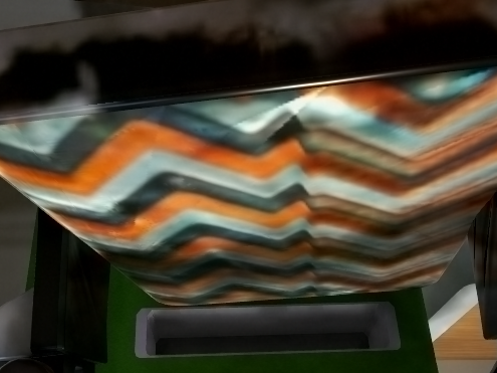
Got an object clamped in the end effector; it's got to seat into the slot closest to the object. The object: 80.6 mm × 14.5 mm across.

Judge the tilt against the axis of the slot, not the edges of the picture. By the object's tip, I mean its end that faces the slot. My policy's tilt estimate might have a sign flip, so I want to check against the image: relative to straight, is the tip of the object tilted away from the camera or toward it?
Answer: The tip is tilted away from the camera.
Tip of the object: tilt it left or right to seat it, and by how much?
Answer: Left by 7.1°
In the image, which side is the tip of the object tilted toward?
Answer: Right
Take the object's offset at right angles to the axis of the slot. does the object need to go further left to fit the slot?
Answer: yes
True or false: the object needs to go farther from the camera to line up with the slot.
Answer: False
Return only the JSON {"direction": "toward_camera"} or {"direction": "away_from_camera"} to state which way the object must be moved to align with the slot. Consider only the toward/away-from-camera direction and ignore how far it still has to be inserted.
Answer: {"direction": "toward_camera"}
